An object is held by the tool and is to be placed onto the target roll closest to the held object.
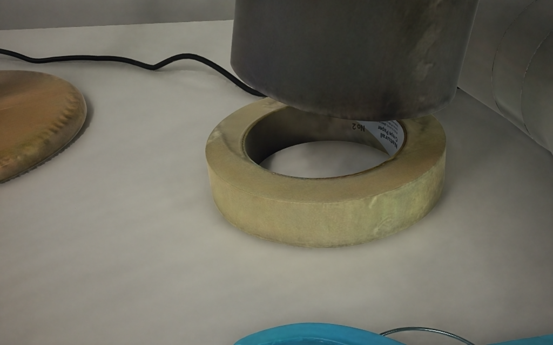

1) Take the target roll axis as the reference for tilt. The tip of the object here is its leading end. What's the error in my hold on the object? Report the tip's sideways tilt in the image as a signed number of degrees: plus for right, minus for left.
-11°
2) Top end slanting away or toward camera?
away
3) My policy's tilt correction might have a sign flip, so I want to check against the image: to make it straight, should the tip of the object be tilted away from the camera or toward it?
The tip should be tilted away from the camera.
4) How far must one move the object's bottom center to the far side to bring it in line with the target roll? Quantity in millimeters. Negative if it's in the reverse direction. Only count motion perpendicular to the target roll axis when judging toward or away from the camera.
3.6
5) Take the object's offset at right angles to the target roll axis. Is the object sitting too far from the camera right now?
No
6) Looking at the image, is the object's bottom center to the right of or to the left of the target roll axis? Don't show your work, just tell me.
right
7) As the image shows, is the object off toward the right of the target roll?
Yes
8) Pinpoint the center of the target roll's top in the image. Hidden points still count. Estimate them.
(322, 135)
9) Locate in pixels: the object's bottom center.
(342, 73)
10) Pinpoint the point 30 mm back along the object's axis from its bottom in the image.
(353, 8)
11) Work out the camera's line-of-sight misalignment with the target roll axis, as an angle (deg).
62 degrees
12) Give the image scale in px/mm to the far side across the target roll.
1.0
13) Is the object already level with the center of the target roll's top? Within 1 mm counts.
no
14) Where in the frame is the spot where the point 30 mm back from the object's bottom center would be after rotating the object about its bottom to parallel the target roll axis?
(340, 8)
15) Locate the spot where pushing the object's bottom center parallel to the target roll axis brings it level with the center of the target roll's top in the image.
(344, 138)
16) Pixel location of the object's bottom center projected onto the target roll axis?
(319, 71)
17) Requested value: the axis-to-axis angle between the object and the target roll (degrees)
11 degrees
